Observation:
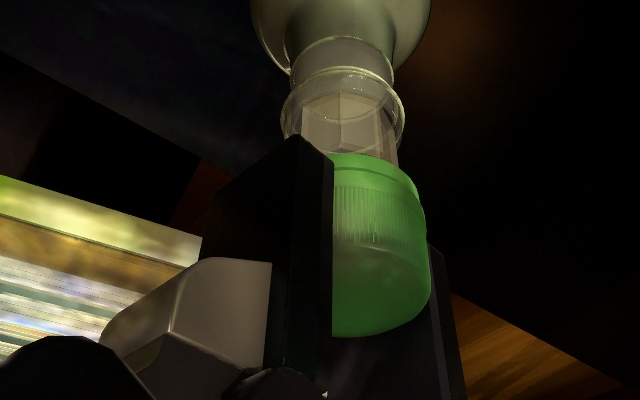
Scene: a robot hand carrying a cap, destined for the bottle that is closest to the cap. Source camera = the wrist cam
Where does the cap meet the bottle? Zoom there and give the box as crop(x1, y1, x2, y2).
crop(230, 60, 500, 330)
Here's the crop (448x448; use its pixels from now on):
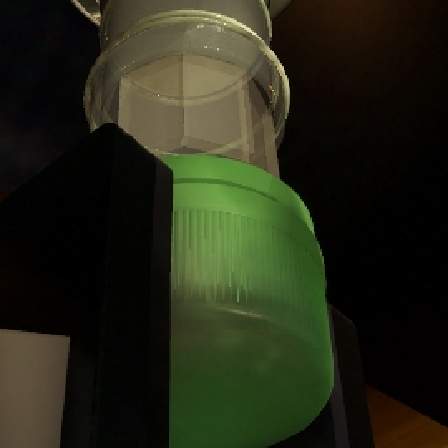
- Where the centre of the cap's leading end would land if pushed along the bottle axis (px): (190, 186)
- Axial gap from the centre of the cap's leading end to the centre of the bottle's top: 8.5 mm
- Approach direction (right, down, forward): [0.01, -0.72, 0.69]
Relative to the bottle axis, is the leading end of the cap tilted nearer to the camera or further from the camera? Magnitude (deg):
Nearer, 1 degree
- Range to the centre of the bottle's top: 10.6 cm
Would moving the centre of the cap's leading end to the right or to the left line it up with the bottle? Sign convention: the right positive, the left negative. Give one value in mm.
-0.3
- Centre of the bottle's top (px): (188, 206)
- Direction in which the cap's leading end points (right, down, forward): [0.02, -0.74, 0.68]
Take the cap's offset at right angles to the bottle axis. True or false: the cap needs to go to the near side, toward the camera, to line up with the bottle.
False
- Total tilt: 1 degree
